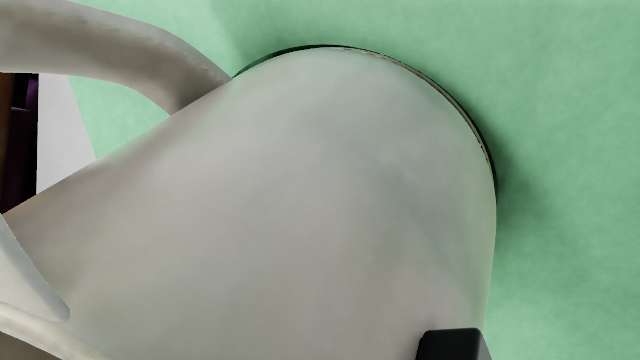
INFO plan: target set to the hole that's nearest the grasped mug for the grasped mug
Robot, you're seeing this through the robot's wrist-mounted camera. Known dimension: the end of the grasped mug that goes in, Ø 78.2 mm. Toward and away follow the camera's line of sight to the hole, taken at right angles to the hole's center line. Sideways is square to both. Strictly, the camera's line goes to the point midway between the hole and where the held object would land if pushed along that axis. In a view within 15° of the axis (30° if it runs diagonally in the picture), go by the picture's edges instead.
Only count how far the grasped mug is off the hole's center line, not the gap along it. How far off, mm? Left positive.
-1.1 mm
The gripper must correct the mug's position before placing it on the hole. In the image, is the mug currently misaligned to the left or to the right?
To the right
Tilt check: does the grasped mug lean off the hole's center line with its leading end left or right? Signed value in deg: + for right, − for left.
4.2
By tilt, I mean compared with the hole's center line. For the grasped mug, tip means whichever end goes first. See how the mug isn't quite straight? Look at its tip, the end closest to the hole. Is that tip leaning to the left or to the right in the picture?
Right
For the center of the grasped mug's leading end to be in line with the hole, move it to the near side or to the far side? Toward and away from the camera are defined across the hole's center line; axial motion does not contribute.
far side
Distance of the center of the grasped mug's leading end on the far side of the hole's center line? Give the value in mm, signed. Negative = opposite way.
-4.4
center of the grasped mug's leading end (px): x=344, y=189
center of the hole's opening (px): x=339, y=190
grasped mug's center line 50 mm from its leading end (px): x=265, y=307
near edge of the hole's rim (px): x=402, y=61
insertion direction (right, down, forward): [0.30, -0.54, 0.79]
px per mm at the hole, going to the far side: 2.9
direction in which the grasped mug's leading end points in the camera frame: [0.34, -0.44, 0.83]
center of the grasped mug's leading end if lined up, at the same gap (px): x=335, y=199
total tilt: 6.7°
